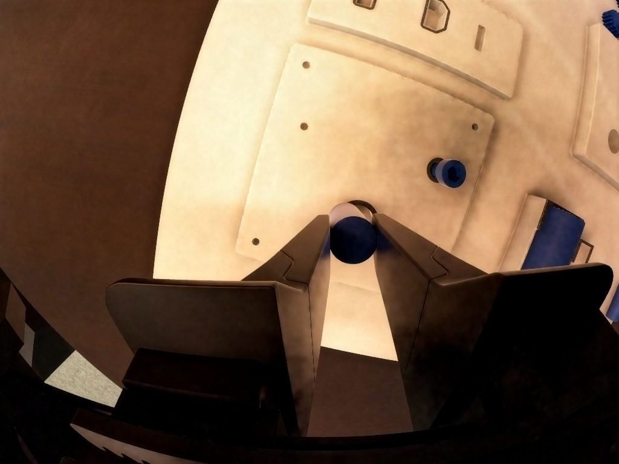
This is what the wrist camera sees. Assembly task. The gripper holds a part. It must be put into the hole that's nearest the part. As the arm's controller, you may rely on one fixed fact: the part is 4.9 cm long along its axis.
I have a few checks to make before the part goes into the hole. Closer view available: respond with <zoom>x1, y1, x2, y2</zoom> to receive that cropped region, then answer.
<zoom>300, 170, 400, 270</zoom>
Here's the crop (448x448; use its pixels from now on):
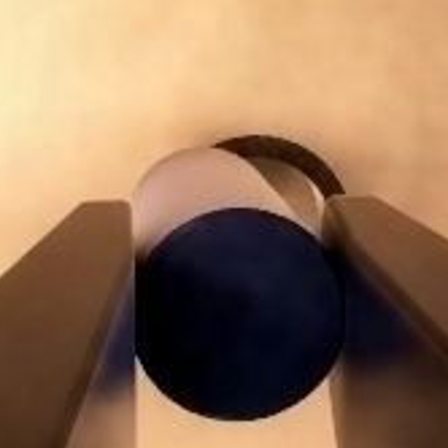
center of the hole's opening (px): [254, 234]
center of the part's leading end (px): [201, 220]
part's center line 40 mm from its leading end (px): [231, 292]
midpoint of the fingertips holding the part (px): [212, 260]
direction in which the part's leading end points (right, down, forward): [0.05, -0.18, 0.98]
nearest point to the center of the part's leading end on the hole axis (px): [258, 240]
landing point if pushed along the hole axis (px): [198, 214]
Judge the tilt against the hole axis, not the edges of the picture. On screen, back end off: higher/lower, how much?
Higher, 4°
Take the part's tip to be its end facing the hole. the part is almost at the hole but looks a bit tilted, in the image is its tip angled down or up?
its tip is angled down.
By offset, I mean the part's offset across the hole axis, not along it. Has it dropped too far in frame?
No
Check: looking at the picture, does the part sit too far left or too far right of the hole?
Too far left
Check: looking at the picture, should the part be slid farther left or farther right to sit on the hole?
Farther right
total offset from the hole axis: 6.7 mm
